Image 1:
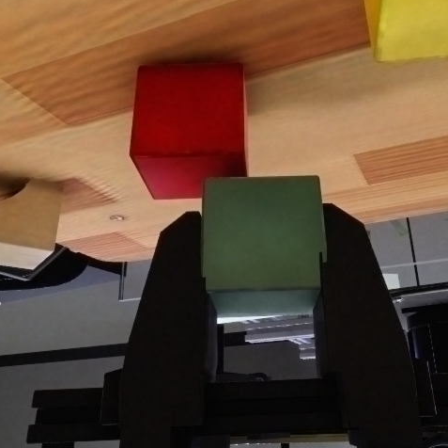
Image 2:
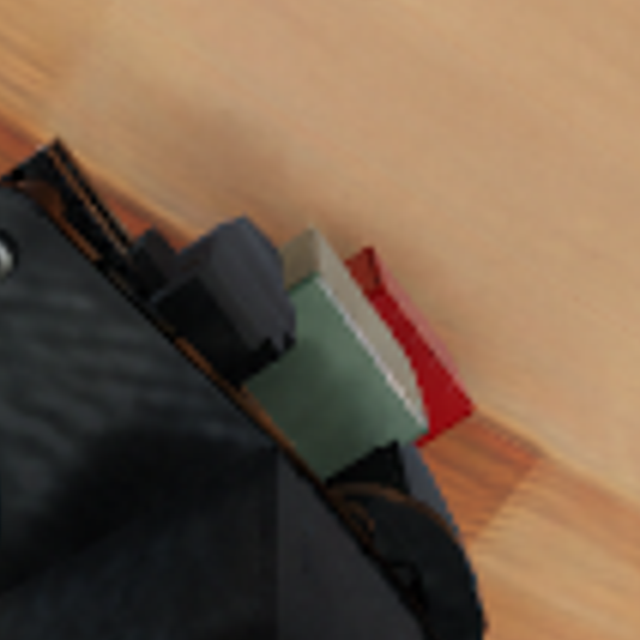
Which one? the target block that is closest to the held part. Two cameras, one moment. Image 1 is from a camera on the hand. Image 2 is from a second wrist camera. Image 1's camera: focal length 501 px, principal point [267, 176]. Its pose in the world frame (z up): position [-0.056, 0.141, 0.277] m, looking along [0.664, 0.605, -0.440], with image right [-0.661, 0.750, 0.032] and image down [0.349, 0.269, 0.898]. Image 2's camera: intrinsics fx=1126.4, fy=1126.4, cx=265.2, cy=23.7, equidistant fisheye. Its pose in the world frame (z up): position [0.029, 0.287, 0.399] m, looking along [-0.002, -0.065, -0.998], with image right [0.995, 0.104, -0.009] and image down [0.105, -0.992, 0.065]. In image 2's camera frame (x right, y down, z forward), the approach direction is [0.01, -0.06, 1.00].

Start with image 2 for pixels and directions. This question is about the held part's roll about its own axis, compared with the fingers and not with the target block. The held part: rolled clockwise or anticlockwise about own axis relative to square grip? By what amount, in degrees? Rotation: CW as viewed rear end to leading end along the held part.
Clockwise, 1°

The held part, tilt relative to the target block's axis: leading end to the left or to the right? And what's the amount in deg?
Right, 1°

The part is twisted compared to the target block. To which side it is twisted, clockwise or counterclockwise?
Clockwise

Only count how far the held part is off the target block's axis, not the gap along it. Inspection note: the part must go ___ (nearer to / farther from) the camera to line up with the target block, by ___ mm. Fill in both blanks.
Farther from, 15 mm
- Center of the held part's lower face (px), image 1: [260, 199]
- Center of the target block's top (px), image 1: [194, 179]
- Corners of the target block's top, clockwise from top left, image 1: [127, 156], [244, 152], [249, 198], [152, 201]
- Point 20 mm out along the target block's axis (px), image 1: [191, 247]
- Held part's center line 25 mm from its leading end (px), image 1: [264, 291]
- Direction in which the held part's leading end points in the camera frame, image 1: [-0.04, -0.89, 0.45]
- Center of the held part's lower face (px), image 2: [289, 341]
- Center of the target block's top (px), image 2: [363, 398]
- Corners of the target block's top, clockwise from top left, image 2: [243, 380], [383, 285], [479, 413], [342, 502]
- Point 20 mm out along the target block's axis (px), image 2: [372, 446]
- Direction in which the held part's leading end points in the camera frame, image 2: [0.02, -0.06, 1.00]
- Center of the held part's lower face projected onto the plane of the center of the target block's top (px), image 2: [288, 325]
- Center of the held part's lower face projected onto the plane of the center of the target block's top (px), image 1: [260, 173]

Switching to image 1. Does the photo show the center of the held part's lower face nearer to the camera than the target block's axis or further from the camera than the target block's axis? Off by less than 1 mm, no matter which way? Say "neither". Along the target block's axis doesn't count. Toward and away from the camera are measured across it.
Nearer

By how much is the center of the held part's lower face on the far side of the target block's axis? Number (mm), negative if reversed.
-4

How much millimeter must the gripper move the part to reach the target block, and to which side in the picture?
18 mm to the left

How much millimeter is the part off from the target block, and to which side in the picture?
18 mm to the right
